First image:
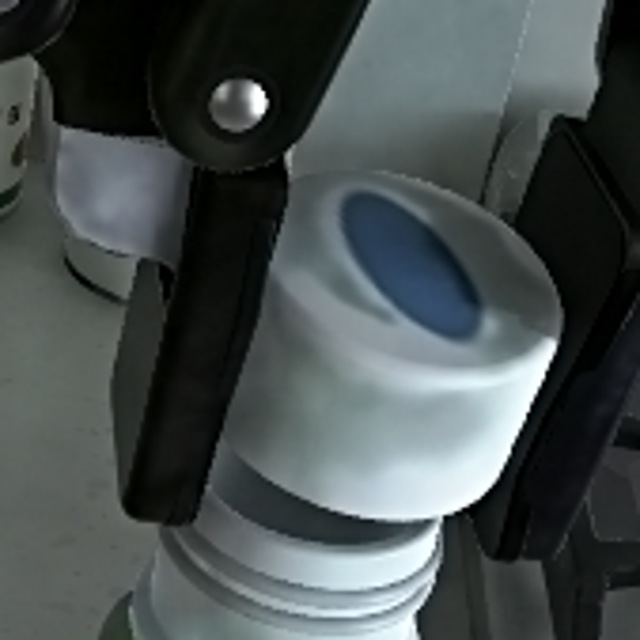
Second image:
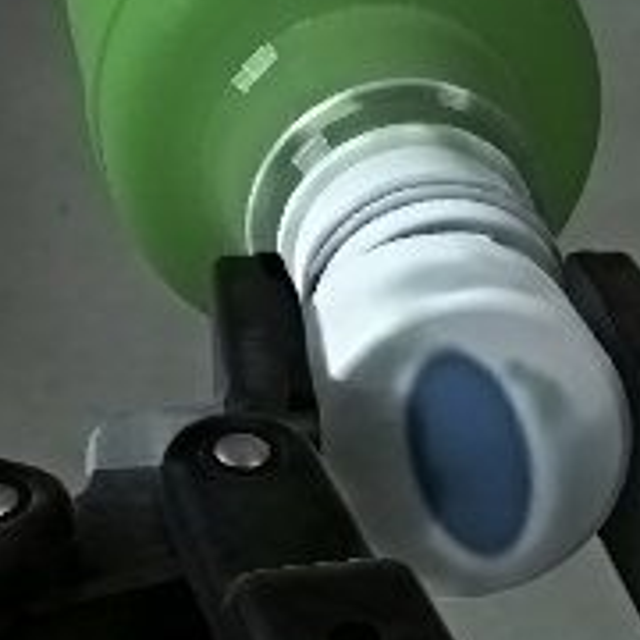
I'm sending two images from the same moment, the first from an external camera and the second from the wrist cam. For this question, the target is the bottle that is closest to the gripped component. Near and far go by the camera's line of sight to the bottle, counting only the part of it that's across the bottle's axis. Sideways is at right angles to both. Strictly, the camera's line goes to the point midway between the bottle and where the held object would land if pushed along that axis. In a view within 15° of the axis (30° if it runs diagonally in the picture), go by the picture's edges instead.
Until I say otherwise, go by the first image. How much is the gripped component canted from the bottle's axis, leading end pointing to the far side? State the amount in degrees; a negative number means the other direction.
+8.2

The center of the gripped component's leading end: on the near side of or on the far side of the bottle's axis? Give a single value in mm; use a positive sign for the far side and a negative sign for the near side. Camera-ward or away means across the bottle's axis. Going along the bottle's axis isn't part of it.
+2

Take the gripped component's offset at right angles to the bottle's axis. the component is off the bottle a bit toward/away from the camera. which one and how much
away, 2 mm

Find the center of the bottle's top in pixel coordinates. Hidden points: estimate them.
(313, 469)

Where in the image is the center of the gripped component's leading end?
(354, 403)

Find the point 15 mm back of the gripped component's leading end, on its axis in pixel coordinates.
(402, 280)

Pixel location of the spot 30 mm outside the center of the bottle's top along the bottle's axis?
(381, 184)

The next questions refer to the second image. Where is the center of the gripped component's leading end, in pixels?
(433, 381)

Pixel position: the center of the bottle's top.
(446, 332)

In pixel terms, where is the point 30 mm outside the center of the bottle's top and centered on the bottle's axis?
(530, 511)

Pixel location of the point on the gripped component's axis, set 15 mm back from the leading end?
(465, 446)

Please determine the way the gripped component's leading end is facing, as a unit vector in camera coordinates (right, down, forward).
[-0.07, -0.30, 0.95]

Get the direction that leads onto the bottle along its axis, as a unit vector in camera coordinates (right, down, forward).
[-0.12, -0.45, 0.88]

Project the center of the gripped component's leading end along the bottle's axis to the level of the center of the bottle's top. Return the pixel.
(418, 345)

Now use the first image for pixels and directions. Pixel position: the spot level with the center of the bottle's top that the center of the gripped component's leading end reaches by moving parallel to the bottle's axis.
(339, 462)

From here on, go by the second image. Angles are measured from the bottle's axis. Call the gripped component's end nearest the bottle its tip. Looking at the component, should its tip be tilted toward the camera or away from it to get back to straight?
toward

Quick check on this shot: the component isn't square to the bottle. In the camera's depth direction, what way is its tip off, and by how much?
Away from the camera, 10.0°

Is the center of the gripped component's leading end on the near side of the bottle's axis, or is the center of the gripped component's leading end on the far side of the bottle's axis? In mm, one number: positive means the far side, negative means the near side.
0
